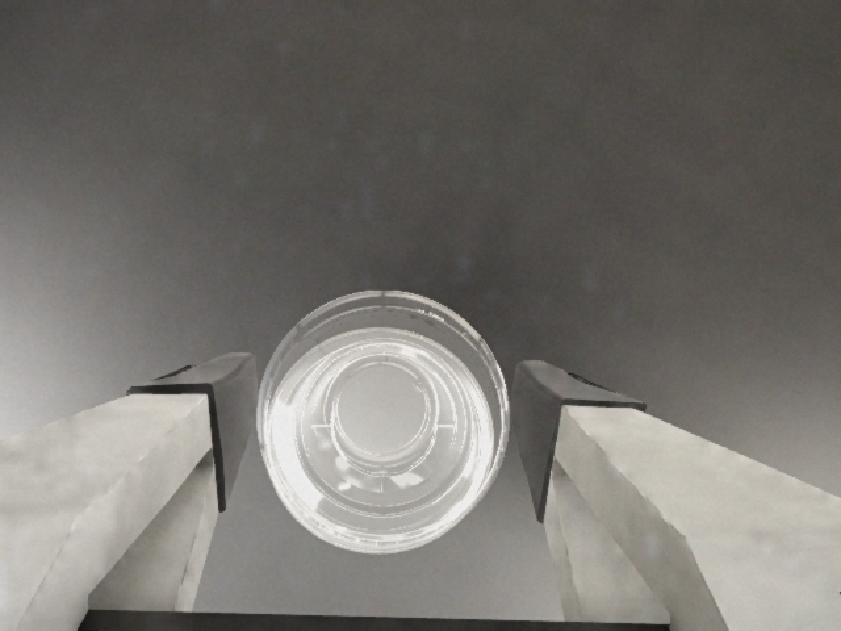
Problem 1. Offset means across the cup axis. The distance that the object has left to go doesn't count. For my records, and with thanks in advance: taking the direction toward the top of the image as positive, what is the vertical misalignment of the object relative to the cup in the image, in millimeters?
+5 mm
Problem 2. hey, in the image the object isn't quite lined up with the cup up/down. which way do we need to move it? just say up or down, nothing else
down
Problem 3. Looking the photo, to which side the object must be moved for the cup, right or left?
Left
